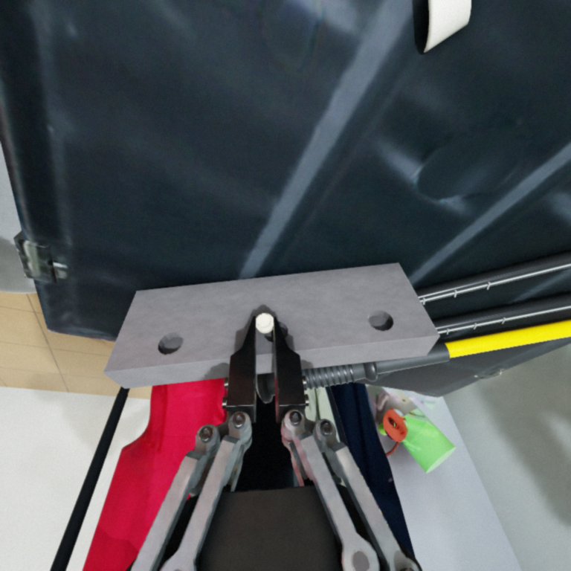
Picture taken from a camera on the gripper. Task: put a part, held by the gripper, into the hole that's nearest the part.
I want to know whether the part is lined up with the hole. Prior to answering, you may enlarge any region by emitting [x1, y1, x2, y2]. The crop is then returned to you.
[230, 280, 330, 380]
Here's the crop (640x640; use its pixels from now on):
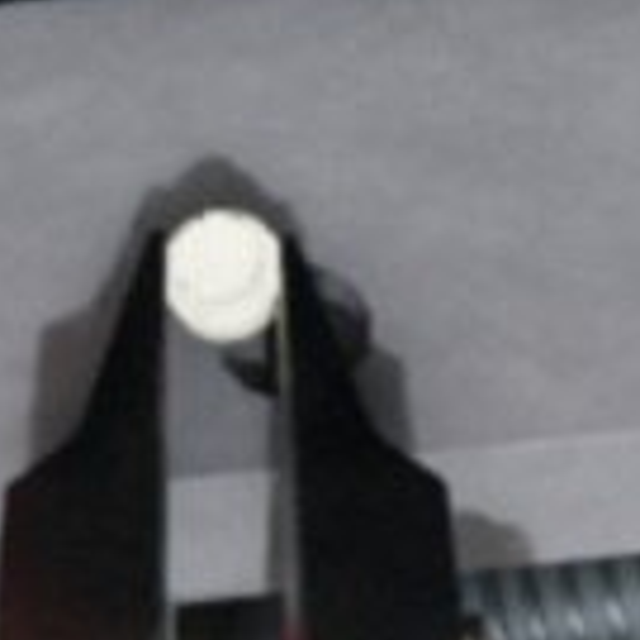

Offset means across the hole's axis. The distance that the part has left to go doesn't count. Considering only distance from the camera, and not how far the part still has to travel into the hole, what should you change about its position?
Move it closer to the camera

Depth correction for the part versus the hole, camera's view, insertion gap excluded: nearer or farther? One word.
nearer

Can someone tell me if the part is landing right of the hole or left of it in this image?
It's landing left of it.

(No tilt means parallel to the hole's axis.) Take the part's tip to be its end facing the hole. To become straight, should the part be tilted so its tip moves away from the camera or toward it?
It should be tilted so its tip moves toward the camera.
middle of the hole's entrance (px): (293, 329)
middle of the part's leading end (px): (227, 283)
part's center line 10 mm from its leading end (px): (216, 256)
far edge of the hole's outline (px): (279, 265)
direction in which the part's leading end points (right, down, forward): [0.04, 0.40, 0.92]
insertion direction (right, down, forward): [0.07, 0.67, 0.74]
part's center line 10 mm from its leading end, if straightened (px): (214, 225)
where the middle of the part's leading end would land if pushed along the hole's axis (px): (233, 307)
